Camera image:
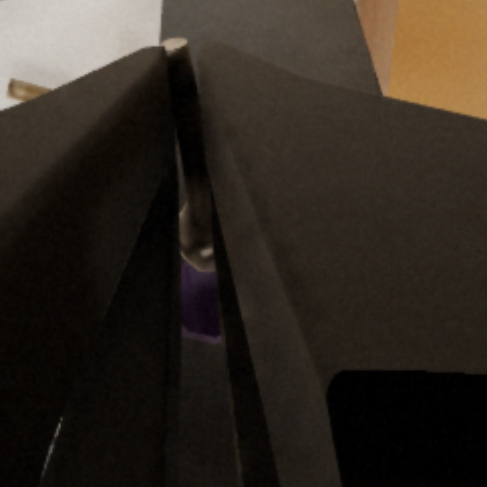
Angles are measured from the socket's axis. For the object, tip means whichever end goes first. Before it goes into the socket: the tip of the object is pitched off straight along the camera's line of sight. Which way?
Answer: Toward the lens

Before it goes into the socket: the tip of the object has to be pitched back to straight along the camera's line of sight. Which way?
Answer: Away from the lens

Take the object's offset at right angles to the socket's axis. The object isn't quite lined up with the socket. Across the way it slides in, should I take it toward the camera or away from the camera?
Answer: away
